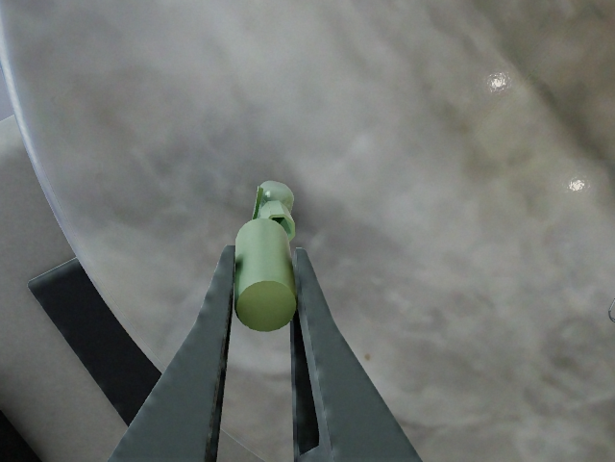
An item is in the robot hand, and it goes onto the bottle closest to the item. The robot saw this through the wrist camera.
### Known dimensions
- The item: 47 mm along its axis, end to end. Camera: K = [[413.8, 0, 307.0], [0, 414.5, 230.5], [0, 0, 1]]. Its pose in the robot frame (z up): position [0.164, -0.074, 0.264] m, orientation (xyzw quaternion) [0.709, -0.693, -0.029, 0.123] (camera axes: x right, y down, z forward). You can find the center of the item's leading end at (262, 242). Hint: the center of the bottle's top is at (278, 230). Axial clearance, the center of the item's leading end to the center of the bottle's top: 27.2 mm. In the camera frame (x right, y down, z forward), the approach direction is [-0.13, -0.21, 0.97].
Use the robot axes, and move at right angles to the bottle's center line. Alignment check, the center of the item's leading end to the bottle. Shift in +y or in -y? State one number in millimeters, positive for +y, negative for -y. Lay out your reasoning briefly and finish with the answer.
Move right ≈ 8.1 mm, along [0.04, -1.00, 0.00]
Move down in the image ≈ 1.3 mm, along [-1.00, -0.04, 0.00]
y: 8.1 × -1.0 + 1.3 × -0.04 = -8.2 mm
Answer: -8.2
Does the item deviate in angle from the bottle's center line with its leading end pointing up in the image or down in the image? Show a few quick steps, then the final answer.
Leading end at (262, 242)
30 mm back along its center line: (264, 278)
If it were straight, that would be at (264, 264)
The difference has a component of 14.3 px down in the image
At about 2.95 px/mm, that's 14.3 / 2.95 = 4.8 mm
Its rear end leans asin(4.8 / 30) = 9° that way, so its leading end points up in the image
Answer: Up
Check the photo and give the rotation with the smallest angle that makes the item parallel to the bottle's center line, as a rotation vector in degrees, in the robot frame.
[0, 9, 0]
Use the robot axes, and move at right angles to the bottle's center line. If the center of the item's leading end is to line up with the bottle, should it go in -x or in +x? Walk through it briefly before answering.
Move right ≈ 8.1 mm, along [0.04, -1.00, 0.00]
Move down in the image ≈ 1.3 mm, along [-1.00, -0.04, 0.00]
x: 8.1 × 0.04 + 1.3 × -1.0 = -1.0 mm
Answer: -x
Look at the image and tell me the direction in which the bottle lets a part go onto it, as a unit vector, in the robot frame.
[0.00, 0.00, -1.00]
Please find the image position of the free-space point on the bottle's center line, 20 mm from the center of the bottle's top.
(281, 240)
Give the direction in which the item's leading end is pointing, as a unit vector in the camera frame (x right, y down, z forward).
[-0.13, -0.37, 0.92]
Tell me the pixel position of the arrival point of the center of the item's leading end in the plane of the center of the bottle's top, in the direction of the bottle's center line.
(260, 228)
